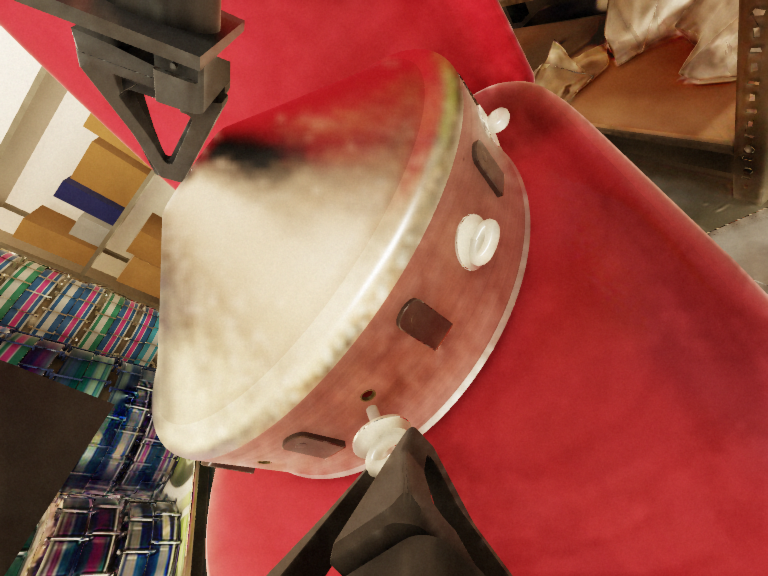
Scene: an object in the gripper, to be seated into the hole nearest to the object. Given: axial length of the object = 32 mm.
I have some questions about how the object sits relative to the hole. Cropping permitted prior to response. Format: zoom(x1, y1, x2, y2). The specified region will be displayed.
zoom(330, 360, 440, 470)
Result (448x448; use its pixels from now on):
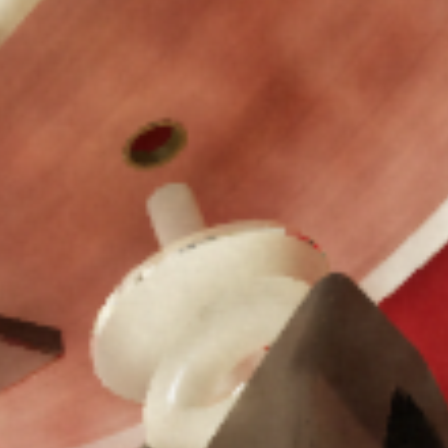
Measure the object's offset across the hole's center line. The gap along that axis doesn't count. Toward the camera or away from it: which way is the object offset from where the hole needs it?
Away
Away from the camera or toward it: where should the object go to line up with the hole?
Toward it
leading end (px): (169, 200)
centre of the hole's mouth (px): (155, 146)
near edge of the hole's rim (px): (149, 131)
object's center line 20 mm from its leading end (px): (226, 348)
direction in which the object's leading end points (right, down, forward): [-0.33, -0.47, 0.82]
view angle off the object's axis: 52.4°
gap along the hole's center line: 2.8 mm
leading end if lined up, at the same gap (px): (163, 165)
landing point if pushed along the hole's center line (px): (162, 181)
